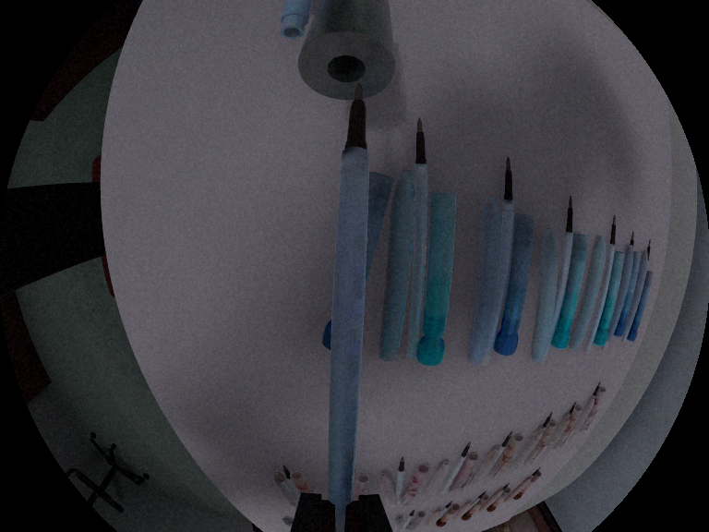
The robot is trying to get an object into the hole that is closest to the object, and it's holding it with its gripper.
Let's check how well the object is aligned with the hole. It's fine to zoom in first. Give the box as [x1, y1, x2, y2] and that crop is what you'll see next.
[260, 30, 430, 200]
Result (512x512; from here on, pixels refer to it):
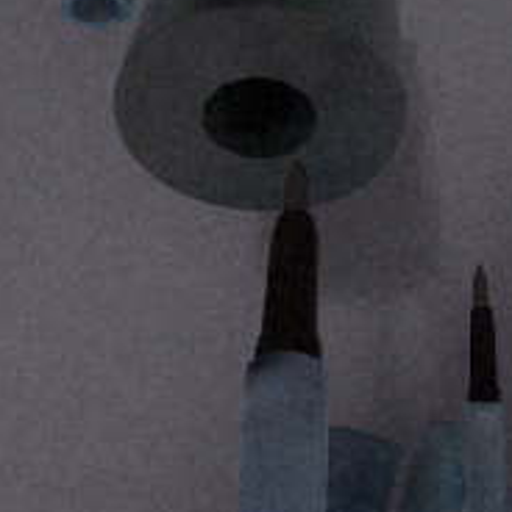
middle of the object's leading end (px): x=298, y=162
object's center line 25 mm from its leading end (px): x=284, y=426
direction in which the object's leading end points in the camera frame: [0.05, -0.99, 0.10]
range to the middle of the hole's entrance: 6.4 cm
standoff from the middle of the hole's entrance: 0.0031 m
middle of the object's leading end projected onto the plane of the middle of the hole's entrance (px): x=300, y=139

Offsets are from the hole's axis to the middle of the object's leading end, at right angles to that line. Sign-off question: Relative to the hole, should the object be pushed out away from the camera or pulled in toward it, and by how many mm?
In toward the camera, 1.9 mm

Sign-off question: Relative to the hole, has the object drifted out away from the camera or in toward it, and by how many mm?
Out away from the camera, 1.9 mm

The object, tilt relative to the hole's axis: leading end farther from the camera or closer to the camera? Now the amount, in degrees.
closer, 1°
